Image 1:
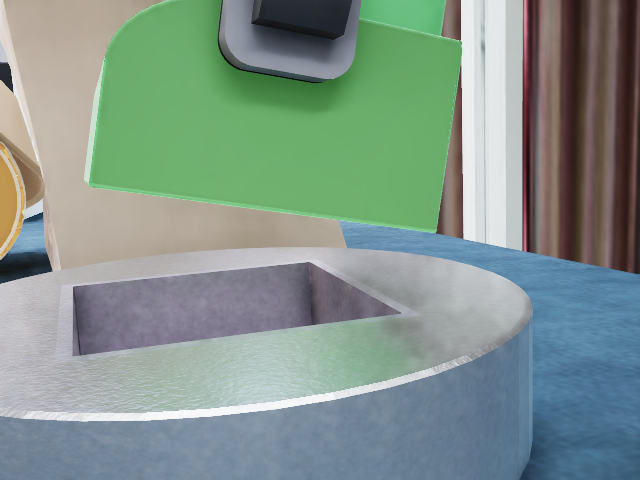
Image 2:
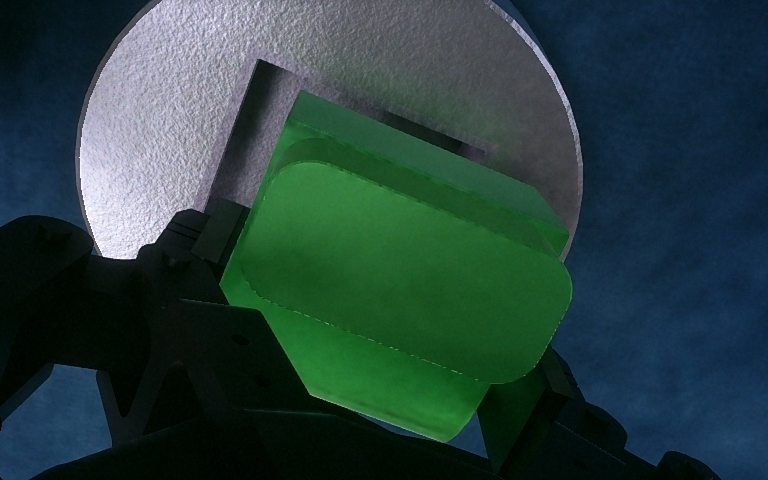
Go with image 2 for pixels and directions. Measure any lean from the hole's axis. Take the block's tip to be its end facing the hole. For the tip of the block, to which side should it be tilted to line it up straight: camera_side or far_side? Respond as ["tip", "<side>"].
["tip", "camera_side"]
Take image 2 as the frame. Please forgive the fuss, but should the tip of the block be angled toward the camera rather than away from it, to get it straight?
Yes
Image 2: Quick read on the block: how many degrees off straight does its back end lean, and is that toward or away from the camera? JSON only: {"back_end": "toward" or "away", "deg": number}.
{"back_end": "toward", "deg": 12}
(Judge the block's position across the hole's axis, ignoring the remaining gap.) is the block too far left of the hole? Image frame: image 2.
no
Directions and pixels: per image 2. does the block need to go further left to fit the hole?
yes
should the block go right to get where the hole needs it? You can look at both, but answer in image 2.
no
